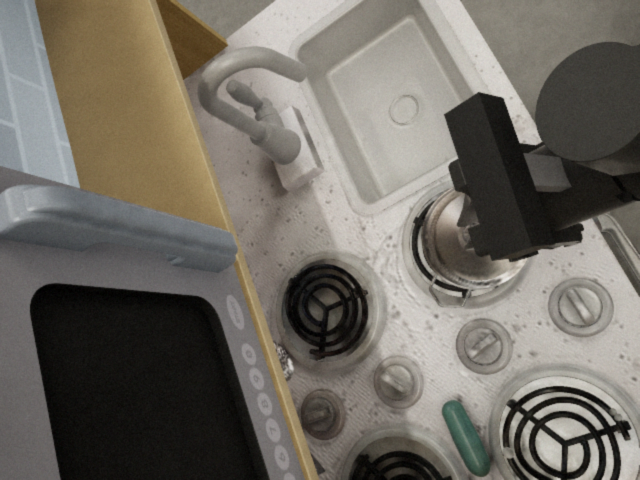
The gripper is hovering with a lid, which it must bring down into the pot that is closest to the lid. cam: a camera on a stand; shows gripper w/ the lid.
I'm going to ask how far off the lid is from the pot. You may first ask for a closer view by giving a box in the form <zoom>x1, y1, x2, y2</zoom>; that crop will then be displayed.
<zoom>370, 150, 560, 340</zoom>
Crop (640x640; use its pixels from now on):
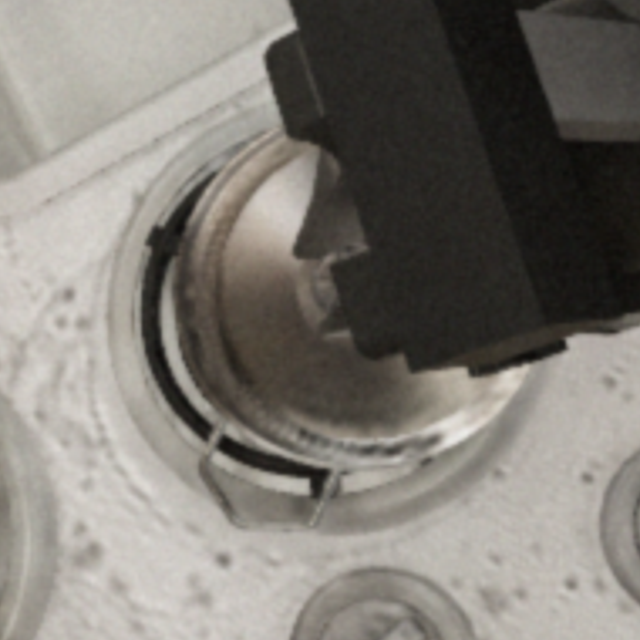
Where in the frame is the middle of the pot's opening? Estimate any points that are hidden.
(354, 283)
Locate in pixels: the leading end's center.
(364, 288)
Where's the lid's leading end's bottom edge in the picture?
(375, 465)
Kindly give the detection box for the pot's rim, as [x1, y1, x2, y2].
[179, 110, 545, 462]
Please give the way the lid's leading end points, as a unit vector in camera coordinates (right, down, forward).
[0.51, 0.08, 0.86]
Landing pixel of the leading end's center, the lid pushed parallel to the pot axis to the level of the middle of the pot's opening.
(368, 292)
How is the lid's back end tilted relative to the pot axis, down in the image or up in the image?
Down
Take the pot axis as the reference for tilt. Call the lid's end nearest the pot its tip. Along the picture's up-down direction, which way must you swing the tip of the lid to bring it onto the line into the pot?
Downward
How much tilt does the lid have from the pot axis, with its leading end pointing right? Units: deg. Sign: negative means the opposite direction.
4
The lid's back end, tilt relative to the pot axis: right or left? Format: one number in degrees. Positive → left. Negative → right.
4
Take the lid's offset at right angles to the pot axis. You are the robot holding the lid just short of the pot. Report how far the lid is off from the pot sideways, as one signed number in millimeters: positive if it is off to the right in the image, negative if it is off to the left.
+3.8 mm
